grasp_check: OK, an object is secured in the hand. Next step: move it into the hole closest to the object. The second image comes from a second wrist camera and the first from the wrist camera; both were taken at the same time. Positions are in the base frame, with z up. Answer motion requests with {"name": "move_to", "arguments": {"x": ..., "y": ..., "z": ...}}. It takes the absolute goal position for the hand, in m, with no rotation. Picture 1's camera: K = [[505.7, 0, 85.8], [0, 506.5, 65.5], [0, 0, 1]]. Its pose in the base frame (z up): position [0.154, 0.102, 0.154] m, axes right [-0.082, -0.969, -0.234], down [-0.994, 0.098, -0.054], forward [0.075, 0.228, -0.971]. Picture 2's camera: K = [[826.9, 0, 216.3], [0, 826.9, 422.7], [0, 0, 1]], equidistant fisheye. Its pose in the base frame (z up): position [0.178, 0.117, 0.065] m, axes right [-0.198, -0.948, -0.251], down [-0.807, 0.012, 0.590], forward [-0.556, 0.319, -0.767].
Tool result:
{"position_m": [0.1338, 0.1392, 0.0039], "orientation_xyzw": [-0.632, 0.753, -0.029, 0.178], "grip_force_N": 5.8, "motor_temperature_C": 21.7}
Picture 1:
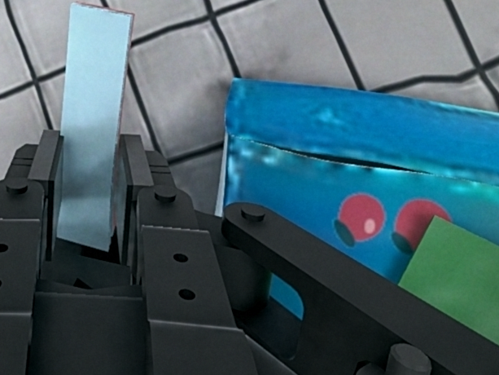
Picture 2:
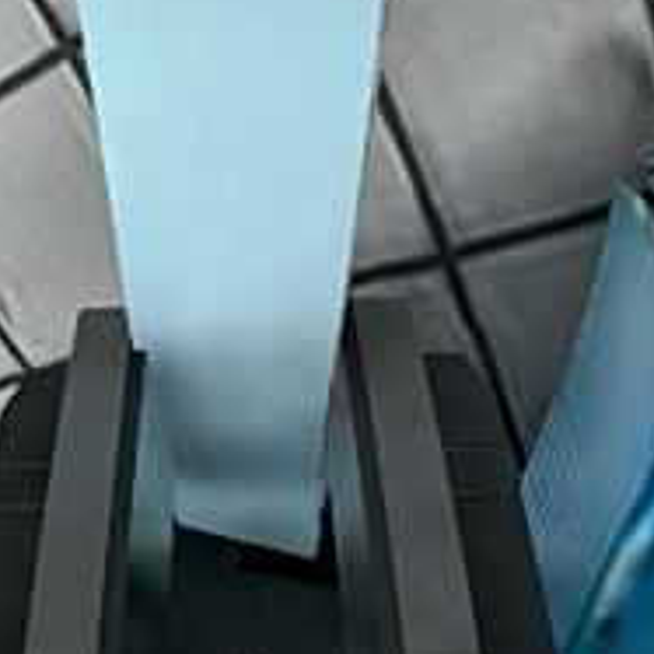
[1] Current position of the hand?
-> [0.1338, 0.1392, 0.0039]

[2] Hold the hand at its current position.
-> {"name": "move_to", "arguments": {"x": 0.1338, "y": 0.1392, "z": 0.0039}}

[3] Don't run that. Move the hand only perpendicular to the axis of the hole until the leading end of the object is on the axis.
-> {"name": "move_to", "arguments": {"x": 0.1317, "y": 0.1324, "z": 0.0060}}
